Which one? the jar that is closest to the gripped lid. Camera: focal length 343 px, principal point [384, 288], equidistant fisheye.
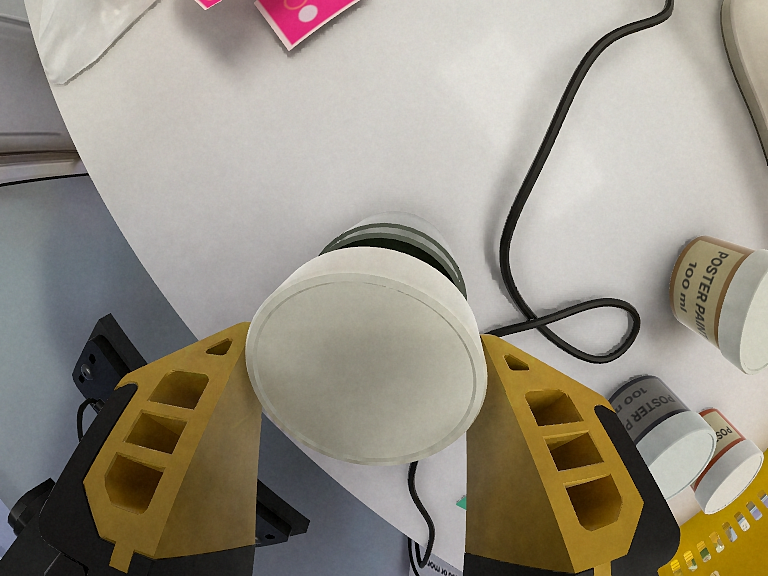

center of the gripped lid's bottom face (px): [370, 352]
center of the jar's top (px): [380, 319]
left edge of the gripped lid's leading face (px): [269, 320]
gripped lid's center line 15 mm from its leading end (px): [359, 389]
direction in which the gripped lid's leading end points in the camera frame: [0.13, -0.38, 0.92]
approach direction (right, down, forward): [0.10, -0.30, 0.95]
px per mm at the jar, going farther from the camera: 3.3
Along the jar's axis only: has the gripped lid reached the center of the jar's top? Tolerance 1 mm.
no
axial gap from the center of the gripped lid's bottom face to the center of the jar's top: 12 mm
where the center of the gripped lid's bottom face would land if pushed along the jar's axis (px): [376, 331]
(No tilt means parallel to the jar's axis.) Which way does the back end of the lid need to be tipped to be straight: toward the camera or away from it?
The back end needs to be tipped toward the camera.
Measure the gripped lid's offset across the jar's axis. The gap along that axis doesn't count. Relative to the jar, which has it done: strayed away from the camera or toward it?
away
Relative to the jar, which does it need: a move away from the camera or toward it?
toward
